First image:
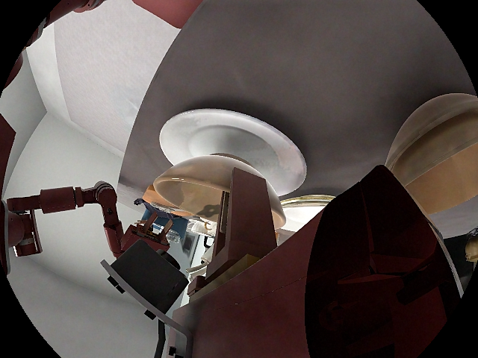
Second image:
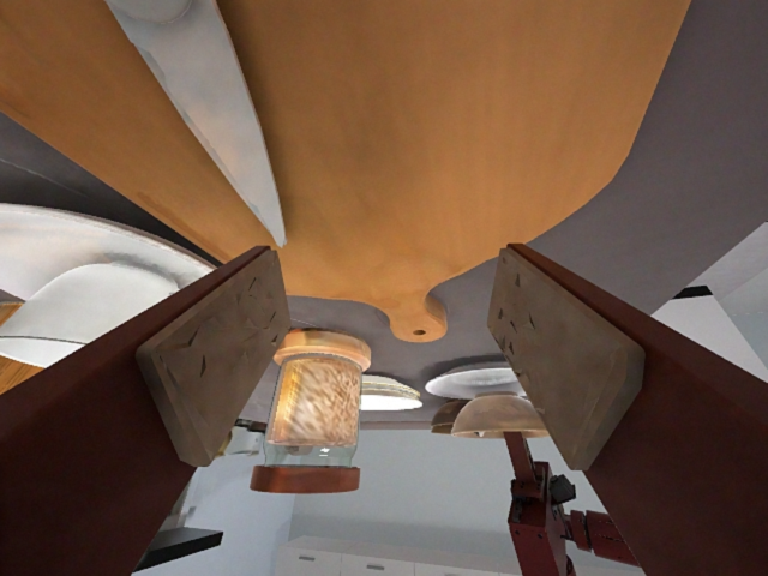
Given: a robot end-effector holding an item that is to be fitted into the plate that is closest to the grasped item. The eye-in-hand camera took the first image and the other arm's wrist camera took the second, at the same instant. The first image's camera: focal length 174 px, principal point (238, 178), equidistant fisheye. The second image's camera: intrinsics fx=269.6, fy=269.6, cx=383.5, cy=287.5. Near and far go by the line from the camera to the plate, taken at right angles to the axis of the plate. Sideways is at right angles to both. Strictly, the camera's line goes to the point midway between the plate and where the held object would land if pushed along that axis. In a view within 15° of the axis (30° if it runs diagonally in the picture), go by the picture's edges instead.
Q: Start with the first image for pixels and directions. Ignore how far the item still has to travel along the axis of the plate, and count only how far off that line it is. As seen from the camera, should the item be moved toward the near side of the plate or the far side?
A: far
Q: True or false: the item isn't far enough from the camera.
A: True
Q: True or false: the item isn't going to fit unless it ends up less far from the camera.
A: False
